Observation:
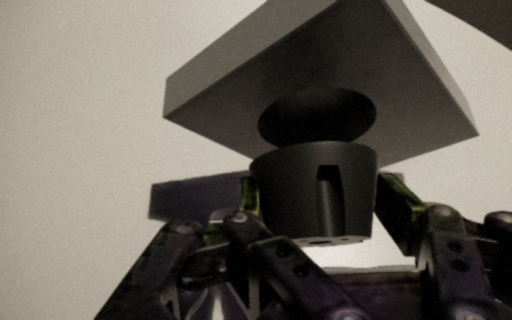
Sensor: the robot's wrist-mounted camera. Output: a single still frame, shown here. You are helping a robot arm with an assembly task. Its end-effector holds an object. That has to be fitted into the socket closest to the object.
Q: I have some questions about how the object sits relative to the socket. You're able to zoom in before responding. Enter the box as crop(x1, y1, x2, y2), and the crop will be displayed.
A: crop(180, 30, 450, 300)
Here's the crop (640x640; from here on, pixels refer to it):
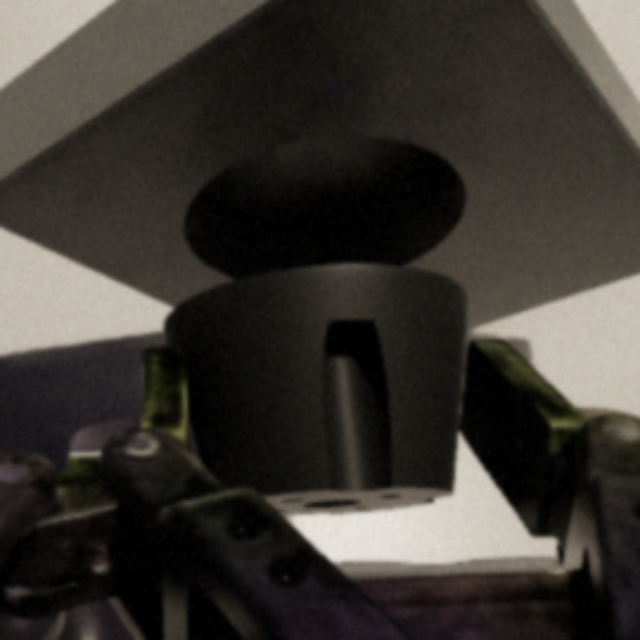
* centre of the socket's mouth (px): (322, 223)
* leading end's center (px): (312, 320)
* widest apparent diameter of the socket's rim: 283 px
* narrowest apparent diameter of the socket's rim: 148 px
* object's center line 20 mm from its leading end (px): (322, 414)
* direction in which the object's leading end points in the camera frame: [-0.05, -0.94, 0.33]
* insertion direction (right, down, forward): [-0.03, -0.89, 0.45]

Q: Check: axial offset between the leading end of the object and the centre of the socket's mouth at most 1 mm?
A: no
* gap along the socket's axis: 28.7 mm
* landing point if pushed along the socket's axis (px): (299, 206)
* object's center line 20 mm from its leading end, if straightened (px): (322, 410)

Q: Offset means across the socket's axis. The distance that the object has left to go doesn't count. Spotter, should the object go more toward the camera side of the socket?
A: No

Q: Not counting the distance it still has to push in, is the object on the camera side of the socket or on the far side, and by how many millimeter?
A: On the camera side, 8.5 mm.

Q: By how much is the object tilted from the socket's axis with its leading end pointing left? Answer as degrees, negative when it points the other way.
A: -1

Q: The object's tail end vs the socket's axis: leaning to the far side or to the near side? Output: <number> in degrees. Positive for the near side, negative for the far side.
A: -7

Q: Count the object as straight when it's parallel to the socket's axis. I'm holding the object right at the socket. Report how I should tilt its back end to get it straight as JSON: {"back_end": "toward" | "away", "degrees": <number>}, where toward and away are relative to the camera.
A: {"back_end": "toward", "degrees": 7}
